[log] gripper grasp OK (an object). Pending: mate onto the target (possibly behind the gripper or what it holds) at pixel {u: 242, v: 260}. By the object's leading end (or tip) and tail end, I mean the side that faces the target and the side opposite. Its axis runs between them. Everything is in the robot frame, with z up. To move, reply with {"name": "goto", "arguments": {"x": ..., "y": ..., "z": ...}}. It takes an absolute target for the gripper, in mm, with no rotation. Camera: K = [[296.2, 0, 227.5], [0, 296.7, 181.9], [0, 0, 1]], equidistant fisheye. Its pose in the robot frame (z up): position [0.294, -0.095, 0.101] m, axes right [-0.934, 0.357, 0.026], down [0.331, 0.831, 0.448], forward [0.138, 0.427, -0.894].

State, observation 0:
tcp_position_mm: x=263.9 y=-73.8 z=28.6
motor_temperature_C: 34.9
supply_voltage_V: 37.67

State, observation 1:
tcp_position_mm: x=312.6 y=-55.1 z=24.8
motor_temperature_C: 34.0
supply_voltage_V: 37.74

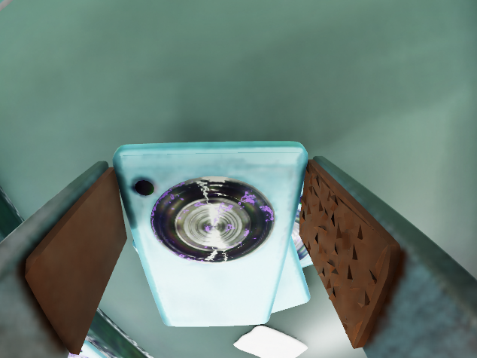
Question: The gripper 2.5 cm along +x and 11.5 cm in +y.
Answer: {"name": "goto", "arguments": {"x": 337.6, "y": 59.9, "z": 24.8}}
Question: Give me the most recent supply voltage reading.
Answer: 37.74 V
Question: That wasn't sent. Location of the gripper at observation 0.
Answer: x=263.9 y=-73.8 z=28.6
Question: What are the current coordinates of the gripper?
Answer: x=312.6 y=-55.1 z=24.8
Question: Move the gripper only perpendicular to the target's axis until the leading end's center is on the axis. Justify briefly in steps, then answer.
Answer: Now at x=312.6 y=-55.1 z=24.8
Move by x=-4.2 y=28.3 z=0.0
x: 312.6 - 4.2 = 308.4
y: -55.1 + 28.3 = -26.8
z: 24.8 + 0.0 = 24.8
=> {"name": "goto", "arguments": {"x": 308.4, "y": -26.8, "z": 24.8}}
